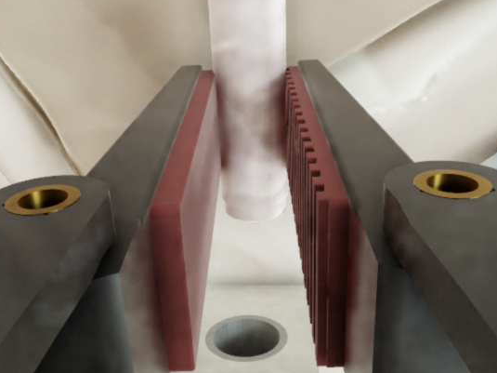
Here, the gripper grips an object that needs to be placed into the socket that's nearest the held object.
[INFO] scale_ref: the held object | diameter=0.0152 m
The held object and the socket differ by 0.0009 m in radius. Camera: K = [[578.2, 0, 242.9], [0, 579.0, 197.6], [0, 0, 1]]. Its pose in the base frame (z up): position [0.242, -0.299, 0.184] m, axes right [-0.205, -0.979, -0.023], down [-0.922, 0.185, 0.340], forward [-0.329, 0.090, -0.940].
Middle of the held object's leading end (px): (255, 208)
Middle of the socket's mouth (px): (246, 336)
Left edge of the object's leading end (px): (225, 209)
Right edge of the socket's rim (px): (280, 335)
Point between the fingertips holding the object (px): (251, 119)
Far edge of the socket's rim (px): (246, 318)
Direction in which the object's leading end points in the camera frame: [0.05, 0.90, 0.43]
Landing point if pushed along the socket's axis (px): (259, 337)
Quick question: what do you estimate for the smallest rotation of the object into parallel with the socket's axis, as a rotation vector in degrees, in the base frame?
[1, 6, 0]
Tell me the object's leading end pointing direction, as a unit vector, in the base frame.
[-0.98, 0.16, -0.10]
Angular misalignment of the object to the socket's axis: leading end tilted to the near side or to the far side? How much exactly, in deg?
5.7 degrees to the far side
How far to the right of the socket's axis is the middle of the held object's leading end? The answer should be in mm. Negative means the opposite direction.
3
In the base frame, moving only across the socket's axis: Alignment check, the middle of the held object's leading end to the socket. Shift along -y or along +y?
+y
